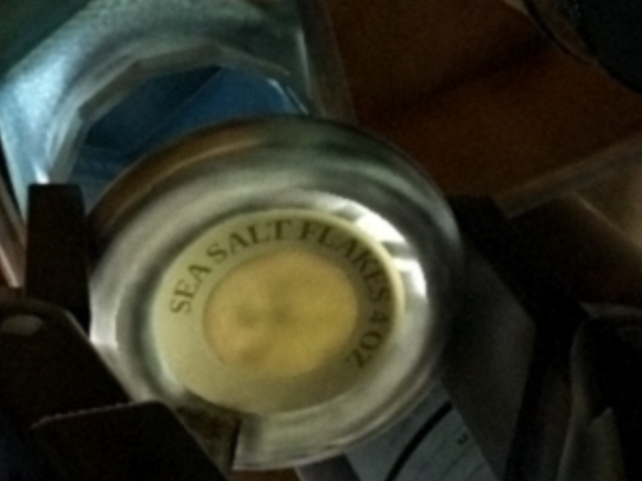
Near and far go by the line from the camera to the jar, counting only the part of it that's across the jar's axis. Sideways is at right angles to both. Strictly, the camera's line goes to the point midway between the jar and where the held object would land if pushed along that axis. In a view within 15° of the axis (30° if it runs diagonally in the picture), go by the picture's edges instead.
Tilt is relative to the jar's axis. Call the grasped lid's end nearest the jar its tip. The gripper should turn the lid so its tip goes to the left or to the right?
So the tip goes to the left.
